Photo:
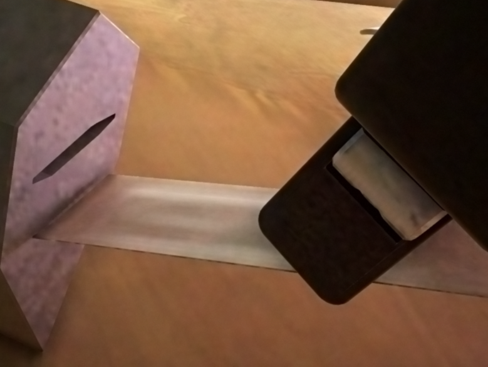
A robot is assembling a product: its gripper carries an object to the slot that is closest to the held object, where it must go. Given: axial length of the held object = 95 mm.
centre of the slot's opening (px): (78, 145)
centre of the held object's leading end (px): (74, 204)
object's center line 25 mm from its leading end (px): (168, 214)
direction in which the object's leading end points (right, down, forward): [-0.93, -0.02, 0.37]
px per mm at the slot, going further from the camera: 1.5
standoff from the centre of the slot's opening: 1.2 mm
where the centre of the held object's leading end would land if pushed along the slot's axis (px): (69, 202)
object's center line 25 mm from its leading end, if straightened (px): (167, 242)
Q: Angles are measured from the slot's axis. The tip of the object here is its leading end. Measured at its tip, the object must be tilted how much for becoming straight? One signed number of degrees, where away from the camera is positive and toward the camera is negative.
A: -12°
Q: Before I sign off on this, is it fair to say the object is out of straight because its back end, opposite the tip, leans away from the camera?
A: No
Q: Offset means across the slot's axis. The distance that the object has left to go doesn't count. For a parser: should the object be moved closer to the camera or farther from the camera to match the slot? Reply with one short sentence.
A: It should be moved closer to the camera.
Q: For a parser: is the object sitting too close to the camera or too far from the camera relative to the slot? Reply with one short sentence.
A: It is too far from the camera.
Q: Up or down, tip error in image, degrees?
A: Down 14°
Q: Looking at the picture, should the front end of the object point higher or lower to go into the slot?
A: higher
